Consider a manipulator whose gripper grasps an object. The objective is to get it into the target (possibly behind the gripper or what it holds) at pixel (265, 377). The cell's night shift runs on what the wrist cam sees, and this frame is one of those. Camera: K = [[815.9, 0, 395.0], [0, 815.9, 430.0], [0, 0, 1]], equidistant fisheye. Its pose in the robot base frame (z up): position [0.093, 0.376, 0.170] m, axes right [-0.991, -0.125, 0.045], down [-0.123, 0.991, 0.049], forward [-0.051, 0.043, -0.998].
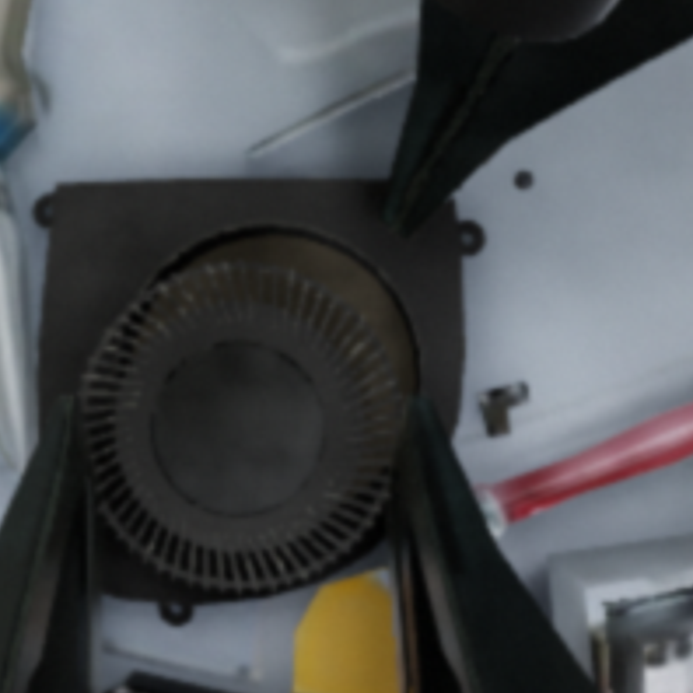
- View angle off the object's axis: 5°
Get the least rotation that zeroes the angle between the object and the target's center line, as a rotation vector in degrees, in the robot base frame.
[2, 6, 0]
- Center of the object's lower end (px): [239, 427]
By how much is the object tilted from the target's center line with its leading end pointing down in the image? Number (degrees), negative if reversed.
-2
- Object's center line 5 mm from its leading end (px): [238, 430]
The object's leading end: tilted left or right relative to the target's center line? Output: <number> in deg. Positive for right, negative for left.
-6
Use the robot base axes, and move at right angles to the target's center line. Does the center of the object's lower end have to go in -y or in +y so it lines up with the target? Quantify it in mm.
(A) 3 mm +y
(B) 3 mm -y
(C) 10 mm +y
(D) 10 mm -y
D
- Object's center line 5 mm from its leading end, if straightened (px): [234, 428]
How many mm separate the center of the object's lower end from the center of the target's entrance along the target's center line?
Can't tell exactly from nearly end-on: roughly 4 to 21 mm. A look from the side would help.
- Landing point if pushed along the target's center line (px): [248, 424]
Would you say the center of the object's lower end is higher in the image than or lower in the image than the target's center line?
Lower
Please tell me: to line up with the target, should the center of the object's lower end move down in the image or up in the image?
Up
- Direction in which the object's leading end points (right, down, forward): [-0.15, -0.09, 0.98]
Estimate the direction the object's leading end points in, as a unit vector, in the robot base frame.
[0.11, -0.03, -0.99]
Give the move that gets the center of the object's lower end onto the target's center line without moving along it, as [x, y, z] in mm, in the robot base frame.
[-2.3, -9.5, 0.0]
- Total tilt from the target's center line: 7°
